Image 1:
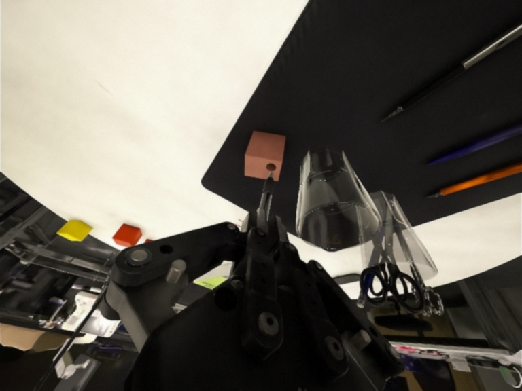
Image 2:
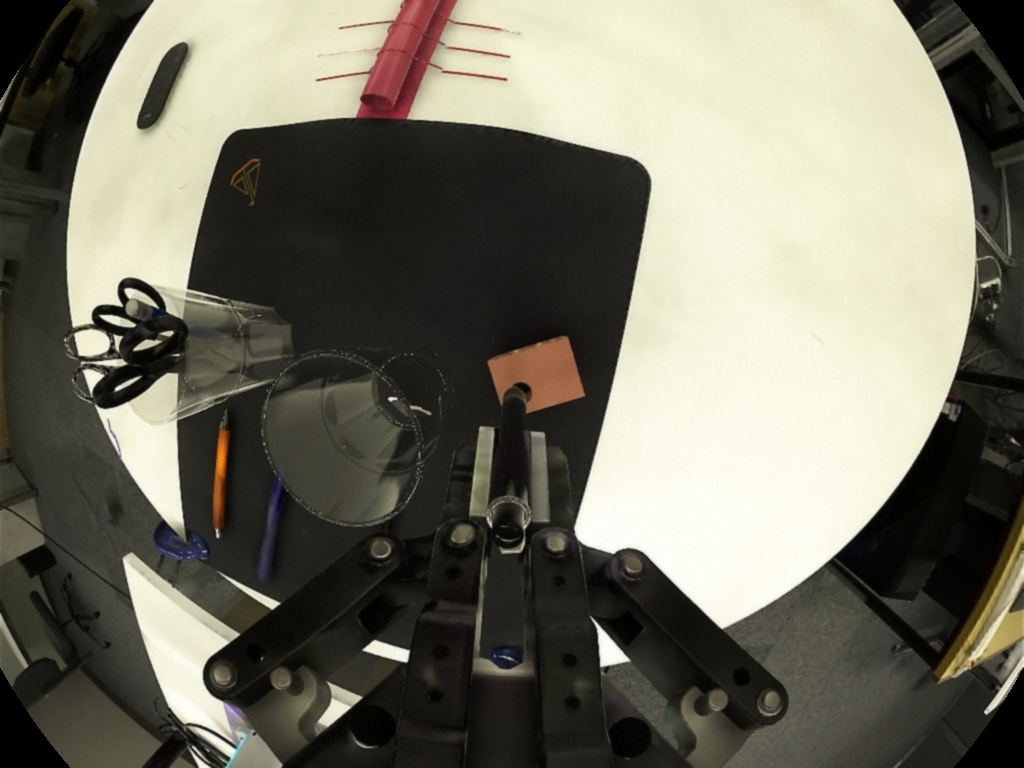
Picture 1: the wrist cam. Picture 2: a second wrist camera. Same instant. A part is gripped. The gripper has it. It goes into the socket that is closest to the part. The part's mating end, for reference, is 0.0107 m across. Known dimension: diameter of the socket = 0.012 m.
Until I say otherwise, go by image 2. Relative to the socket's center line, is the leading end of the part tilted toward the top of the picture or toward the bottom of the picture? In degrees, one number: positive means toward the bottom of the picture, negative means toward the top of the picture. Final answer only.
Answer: -5.0

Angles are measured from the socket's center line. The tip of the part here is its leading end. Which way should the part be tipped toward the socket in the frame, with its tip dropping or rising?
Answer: dropping

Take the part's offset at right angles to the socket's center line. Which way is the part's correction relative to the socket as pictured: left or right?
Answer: Right

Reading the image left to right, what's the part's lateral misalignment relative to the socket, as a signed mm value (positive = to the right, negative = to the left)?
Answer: -3 mm

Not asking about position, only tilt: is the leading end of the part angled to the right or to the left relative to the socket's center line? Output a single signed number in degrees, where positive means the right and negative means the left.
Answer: -2.4

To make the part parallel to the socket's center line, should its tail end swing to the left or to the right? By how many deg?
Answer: left, 2.4°

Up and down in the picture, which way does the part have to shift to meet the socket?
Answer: Down

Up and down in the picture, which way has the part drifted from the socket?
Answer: Up

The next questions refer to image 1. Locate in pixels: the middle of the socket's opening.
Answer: (271, 167)

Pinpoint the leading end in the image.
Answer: (271, 172)

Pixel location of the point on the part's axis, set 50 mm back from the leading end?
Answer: (265, 202)

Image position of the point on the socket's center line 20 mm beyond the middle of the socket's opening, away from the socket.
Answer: (268, 178)

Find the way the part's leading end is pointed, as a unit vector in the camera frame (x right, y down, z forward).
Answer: [0.16, -0.68, 0.72]

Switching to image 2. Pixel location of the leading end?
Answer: (514, 389)

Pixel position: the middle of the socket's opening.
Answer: (520, 393)

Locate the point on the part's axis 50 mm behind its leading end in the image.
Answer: (513, 417)

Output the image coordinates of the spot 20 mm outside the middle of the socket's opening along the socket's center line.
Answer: (519, 399)

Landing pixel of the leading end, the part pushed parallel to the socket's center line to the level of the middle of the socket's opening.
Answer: (515, 387)

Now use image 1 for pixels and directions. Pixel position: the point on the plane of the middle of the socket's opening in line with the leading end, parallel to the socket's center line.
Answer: (272, 169)
